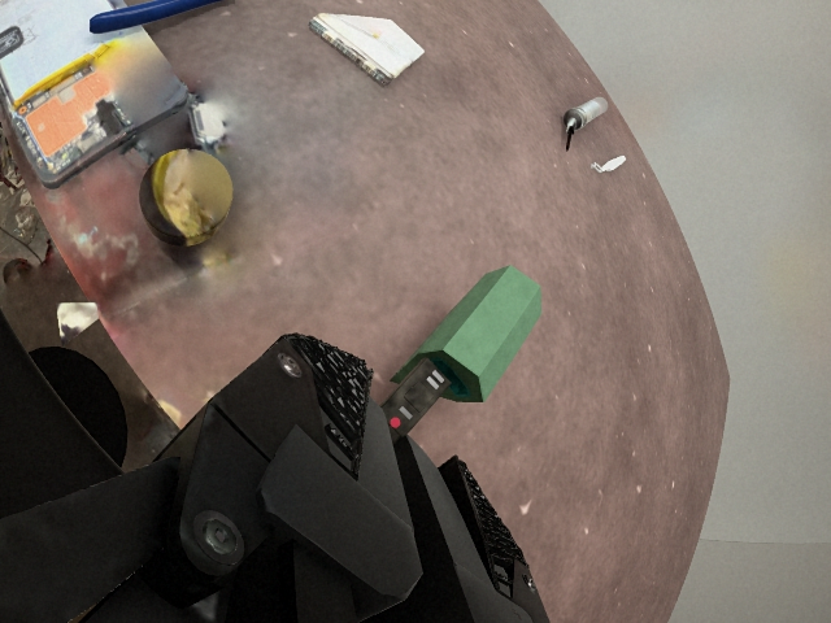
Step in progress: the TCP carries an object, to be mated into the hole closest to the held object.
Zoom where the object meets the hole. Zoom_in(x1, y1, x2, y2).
zoom_in(340, 300, 490, 450)
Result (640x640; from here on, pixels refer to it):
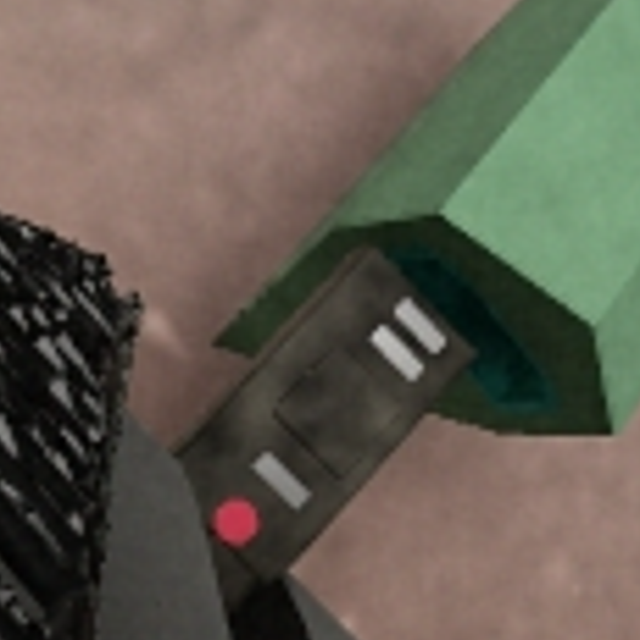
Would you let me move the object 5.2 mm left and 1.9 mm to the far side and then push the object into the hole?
Not yet. That move goes the wrong way. Tilt the object's rear end 3° right and 7° to the near side, pivoting on its leading end. Twist it 9° clockwise, as seen from its rear end. Shift the object 5.2 mm right and 1.9 mm to the far side. Then slide it straight in.
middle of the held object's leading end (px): (418, 300)
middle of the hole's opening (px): (472, 332)
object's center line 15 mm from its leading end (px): (298, 432)
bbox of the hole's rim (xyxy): [391, 259, 544, 401]
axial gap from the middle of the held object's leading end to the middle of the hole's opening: 1.7 mm
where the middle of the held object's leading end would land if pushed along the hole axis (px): (429, 286)
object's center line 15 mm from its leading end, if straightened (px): (310, 432)
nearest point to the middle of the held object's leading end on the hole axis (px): (461, 346)
